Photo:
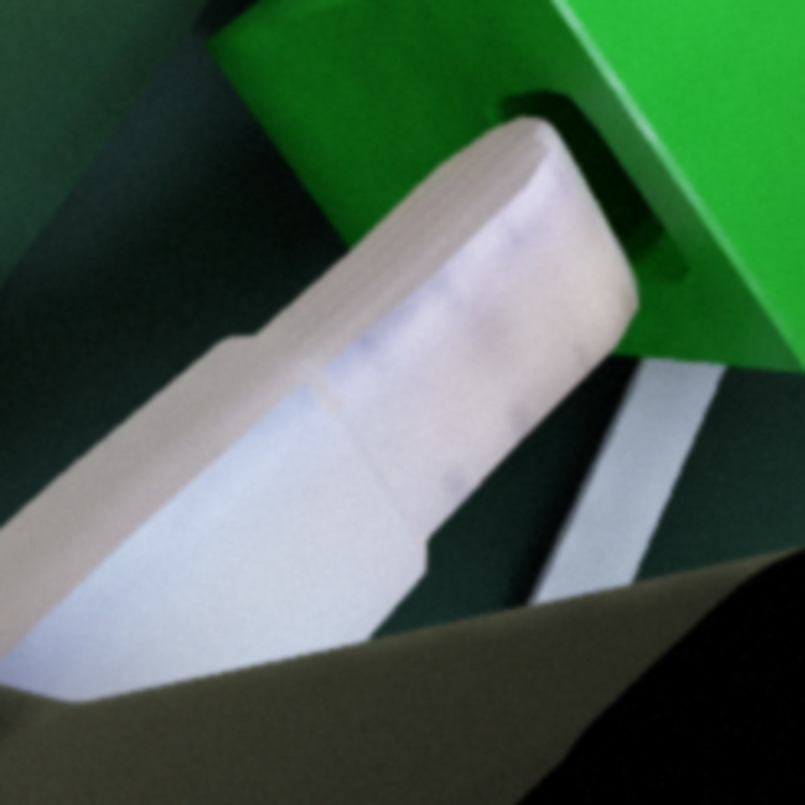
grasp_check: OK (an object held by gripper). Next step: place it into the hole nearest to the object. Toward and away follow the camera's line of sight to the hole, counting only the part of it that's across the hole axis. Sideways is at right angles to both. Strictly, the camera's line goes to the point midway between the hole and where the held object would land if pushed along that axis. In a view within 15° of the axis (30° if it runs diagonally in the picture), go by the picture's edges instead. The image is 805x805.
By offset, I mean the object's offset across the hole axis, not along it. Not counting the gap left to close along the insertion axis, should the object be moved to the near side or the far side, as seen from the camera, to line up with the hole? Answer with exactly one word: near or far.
far

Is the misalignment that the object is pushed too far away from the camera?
No

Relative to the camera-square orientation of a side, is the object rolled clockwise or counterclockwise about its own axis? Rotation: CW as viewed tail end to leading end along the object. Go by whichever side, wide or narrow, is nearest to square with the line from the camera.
clockwise

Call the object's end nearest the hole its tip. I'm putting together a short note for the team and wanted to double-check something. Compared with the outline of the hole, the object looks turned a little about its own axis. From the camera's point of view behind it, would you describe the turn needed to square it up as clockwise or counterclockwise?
Counterclockwise

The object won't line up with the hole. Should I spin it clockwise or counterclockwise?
Spin it 10° counterclockwise.

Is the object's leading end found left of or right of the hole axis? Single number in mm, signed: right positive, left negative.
+0.3

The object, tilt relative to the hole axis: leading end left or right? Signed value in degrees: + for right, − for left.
+2

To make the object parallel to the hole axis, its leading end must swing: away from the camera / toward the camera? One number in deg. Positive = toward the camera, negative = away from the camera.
-1

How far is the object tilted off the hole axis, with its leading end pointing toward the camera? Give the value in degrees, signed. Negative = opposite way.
+1
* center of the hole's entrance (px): (583, 189)
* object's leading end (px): (578, 201)
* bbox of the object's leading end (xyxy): [498, 110, 661, 294]
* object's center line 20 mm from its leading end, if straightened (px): (347, 443)
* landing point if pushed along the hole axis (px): (597, 181)
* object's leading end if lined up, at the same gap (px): (565, 208)
